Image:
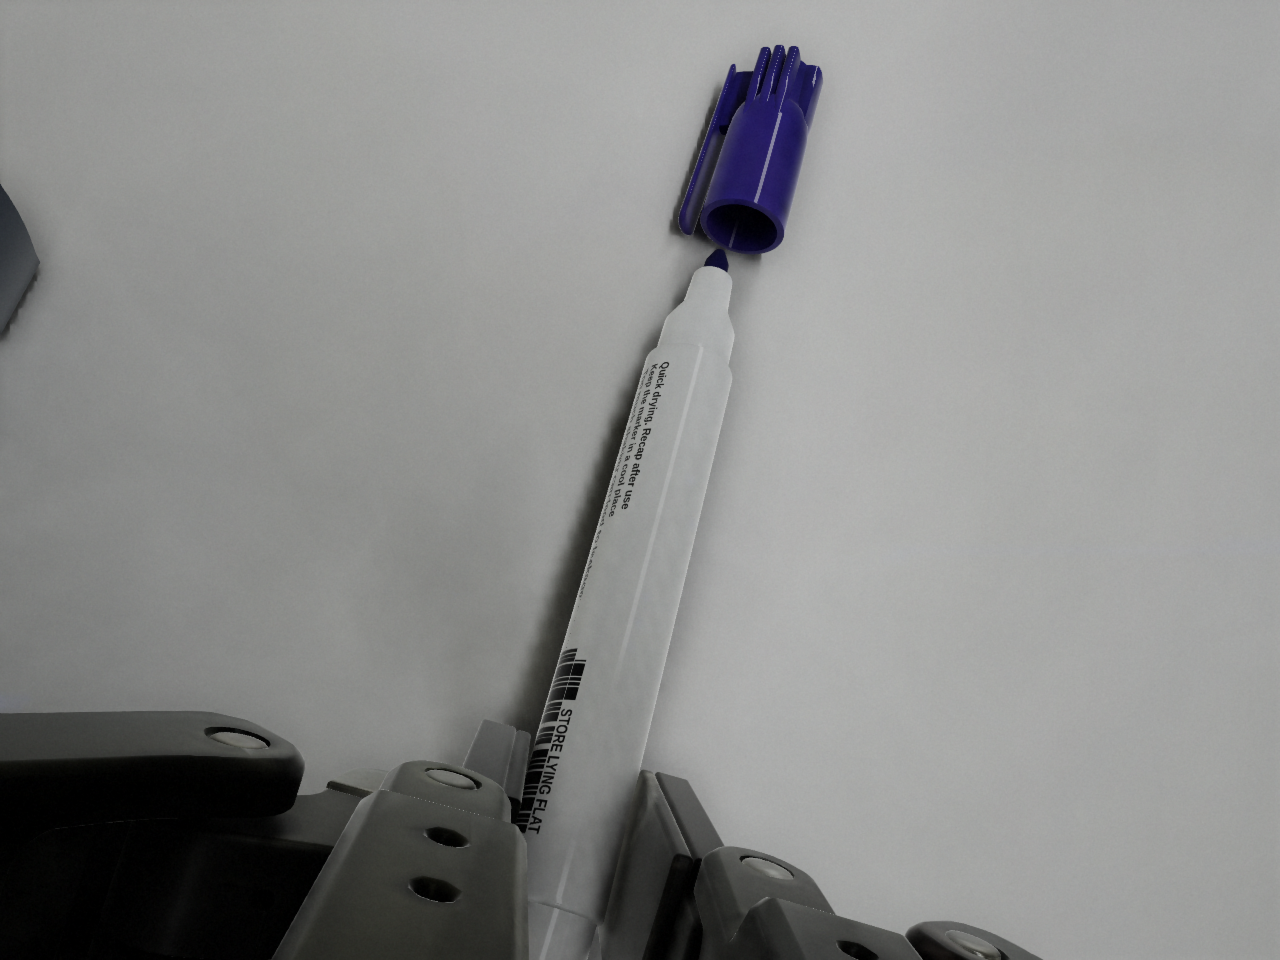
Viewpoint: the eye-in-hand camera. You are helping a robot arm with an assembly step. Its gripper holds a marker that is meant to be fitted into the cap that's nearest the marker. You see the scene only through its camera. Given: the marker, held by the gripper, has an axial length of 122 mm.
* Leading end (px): (720, 250)
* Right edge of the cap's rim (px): (776, 238)
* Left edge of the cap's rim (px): (706, 218)
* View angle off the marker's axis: 46°
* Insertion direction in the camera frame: [0.27, -0.89, 0.36]
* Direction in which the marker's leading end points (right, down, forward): [0.23, -0.83, 0.50]
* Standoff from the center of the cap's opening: 4.1 mm
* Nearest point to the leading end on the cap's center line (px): (736, 246)
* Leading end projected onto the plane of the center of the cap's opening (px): (725, 232)
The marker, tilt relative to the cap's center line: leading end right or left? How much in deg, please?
1° left
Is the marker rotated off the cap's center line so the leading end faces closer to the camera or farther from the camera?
Farther
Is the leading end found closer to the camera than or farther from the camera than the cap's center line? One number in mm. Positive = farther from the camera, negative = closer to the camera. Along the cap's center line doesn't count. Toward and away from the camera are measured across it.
2.5
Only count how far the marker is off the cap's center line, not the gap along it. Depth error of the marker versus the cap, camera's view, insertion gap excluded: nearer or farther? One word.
farther
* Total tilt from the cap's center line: 9°
